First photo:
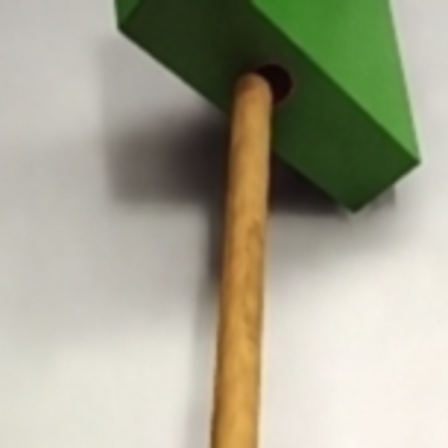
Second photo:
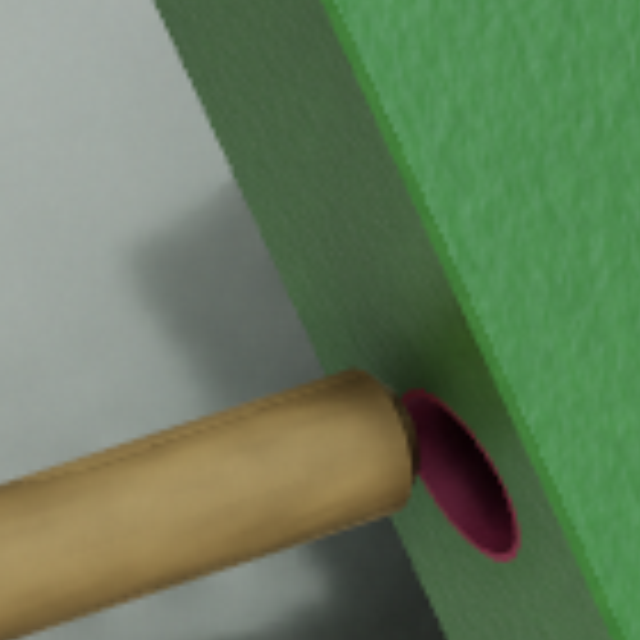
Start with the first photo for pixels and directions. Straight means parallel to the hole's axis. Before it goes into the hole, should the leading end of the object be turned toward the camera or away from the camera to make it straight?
toward
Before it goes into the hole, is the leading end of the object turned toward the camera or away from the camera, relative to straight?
away
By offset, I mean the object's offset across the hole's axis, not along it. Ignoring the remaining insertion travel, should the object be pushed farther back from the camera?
Yes.
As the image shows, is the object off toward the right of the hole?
No
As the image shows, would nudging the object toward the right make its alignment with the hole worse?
No
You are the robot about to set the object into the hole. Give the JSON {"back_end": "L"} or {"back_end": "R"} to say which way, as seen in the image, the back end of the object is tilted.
{"back_end": "L"}
